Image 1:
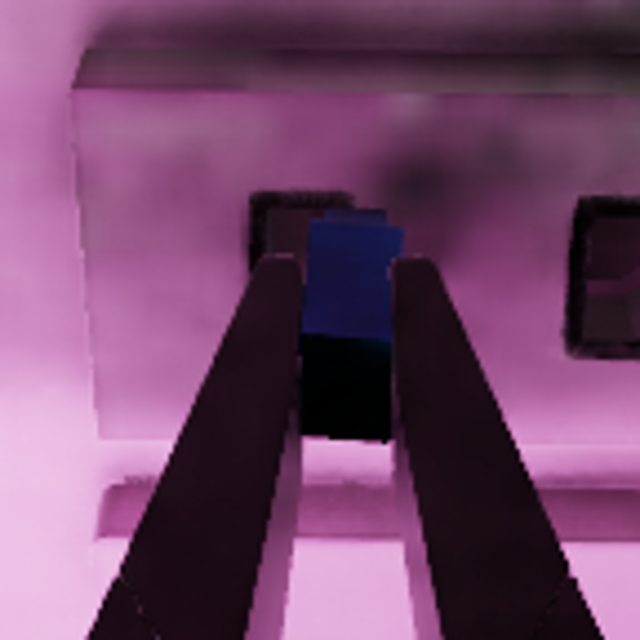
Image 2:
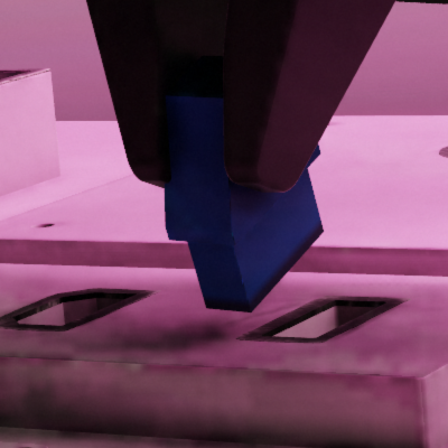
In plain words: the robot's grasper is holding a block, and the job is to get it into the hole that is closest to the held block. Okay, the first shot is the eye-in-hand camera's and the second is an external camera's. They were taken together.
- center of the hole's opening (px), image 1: (300, 277)
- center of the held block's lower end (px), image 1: (350, 290)
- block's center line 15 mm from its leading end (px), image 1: (347, 342)
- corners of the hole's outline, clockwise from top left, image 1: (266, 206), (334, 207), (334, 345), (268, 344)
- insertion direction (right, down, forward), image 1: [0.01, -0.44, 0.90]
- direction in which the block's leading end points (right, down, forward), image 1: [0.02, -0.10, 0.99]
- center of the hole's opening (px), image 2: (325, 318)
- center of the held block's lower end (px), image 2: (265, 269)
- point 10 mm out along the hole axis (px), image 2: (319, 237)
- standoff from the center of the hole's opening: 7 mm
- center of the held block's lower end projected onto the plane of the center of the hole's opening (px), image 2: (270, 324)
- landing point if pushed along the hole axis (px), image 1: (350, 251)

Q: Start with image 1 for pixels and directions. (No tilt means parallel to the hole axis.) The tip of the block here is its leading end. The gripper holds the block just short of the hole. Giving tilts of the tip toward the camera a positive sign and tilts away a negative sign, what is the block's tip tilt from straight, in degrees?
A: -20°

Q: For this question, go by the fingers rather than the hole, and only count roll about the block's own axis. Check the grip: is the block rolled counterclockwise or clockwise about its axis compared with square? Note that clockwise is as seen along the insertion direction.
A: clockwise

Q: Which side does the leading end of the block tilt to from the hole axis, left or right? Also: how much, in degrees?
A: 1 deg right

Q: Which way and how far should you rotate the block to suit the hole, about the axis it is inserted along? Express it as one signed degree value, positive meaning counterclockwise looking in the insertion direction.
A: +4°

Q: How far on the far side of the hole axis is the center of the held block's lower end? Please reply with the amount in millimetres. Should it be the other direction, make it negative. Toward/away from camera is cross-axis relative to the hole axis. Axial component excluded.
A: -4

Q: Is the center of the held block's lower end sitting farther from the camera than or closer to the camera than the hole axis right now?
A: closer

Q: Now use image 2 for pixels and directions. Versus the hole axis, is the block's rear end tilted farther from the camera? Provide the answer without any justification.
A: no

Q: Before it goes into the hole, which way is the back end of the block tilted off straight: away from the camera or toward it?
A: The back end is tilted 18° toward the camera.
